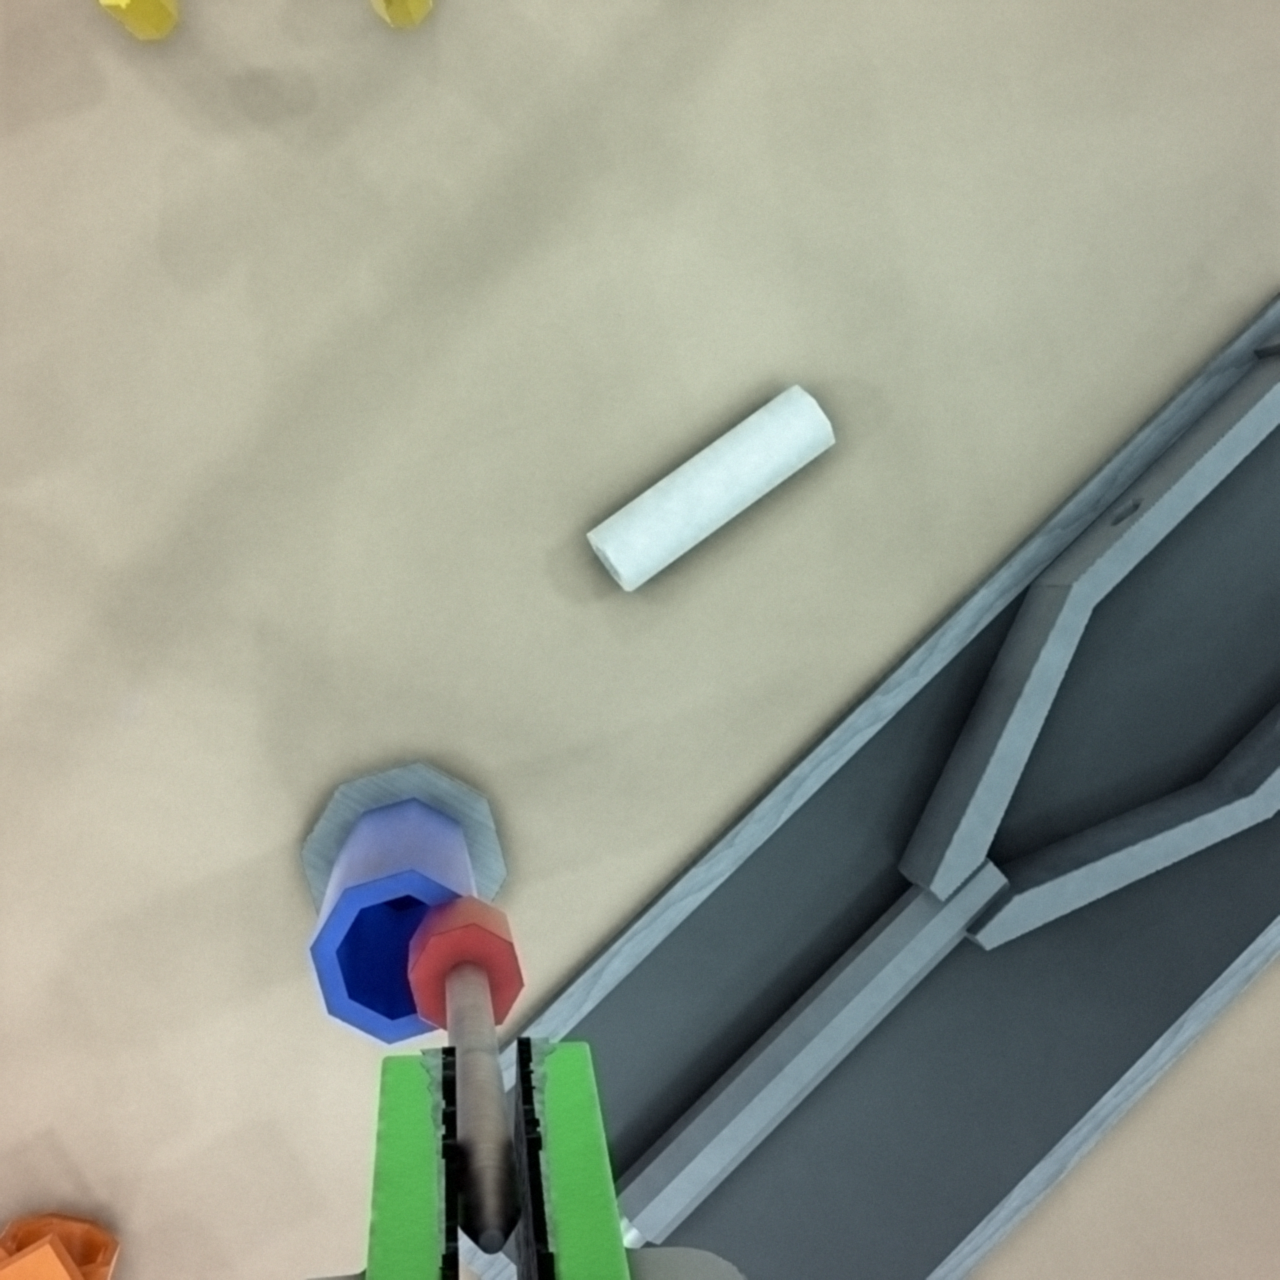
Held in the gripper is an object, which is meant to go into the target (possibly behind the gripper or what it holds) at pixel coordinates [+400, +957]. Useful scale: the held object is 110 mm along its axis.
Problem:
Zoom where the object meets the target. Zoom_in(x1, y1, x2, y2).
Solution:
zoom_in(190, 800, 610, 1220)
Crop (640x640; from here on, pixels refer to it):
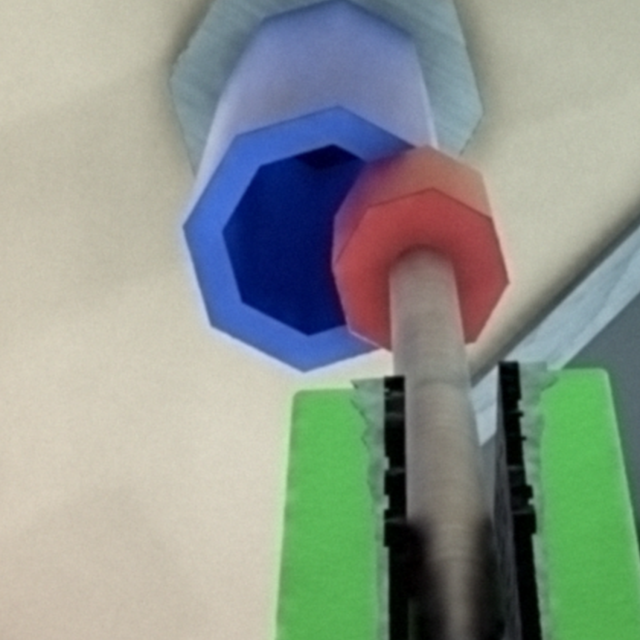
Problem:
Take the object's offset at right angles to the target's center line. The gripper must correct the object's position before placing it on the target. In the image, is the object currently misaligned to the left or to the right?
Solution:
To the right
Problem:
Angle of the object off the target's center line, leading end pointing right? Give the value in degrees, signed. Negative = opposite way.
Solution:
0
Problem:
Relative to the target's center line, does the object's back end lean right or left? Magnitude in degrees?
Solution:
0°
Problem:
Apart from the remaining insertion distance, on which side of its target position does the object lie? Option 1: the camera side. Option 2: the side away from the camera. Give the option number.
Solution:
1
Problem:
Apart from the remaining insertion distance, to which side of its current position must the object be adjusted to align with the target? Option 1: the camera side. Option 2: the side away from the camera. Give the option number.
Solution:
2
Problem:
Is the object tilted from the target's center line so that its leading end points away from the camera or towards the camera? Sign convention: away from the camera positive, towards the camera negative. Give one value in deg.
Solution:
1
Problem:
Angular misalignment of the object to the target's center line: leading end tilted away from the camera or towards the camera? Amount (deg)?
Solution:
Away, 1°
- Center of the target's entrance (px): (321, 240)
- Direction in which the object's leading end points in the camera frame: [-0.16, -0.04, 0.99]
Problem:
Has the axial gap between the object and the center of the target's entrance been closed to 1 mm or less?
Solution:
Yes
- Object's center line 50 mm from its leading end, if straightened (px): (433, 371)
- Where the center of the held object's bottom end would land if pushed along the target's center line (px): (416, 223)
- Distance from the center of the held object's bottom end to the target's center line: 11.4 mm
